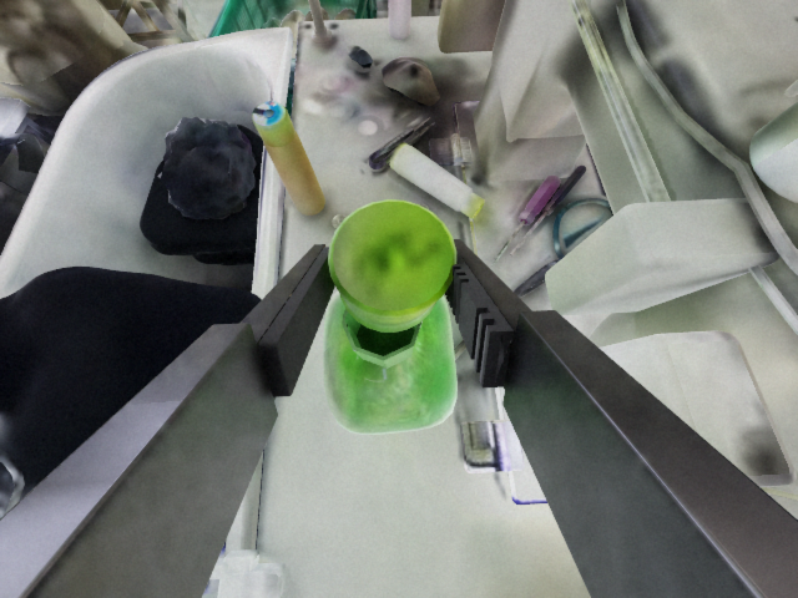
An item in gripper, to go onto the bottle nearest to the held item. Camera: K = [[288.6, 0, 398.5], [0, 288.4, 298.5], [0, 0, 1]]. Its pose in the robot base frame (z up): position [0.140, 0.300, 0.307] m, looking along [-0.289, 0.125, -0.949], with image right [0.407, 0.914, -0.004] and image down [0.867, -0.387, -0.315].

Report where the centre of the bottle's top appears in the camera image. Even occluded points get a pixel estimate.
[382, 318]
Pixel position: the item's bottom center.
[389, 283]
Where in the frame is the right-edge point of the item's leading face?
[439, 275]
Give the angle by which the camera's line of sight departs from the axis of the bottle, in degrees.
14.9°
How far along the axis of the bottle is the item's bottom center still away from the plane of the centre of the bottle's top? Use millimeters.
Can't tell exactly from nearly end-on: about 0 to 7 mm. A side view would help.
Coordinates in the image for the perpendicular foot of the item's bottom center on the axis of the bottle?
[381, 315]
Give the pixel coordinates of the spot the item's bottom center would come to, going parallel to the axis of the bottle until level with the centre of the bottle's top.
[389, 287]
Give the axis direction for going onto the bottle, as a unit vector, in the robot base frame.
[0.00, 0.00, -1.00]
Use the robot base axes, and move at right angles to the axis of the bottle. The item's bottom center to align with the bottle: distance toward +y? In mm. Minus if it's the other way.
-7.5
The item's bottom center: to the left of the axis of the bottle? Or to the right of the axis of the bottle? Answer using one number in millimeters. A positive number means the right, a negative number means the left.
4.7
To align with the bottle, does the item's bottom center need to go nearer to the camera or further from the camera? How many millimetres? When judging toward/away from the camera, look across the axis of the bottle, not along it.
nearer, 11.7 mm
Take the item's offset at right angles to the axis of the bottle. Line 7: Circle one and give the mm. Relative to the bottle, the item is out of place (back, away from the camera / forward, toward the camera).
Back, away from the camera, 11.7 mm
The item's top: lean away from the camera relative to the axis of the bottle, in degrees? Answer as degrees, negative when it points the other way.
-5.2
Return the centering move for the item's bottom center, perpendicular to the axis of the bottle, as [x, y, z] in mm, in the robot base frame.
[10.1, -7.5, 0.0]
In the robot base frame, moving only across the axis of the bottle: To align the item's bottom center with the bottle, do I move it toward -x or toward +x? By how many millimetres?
+x, 10.1 mm
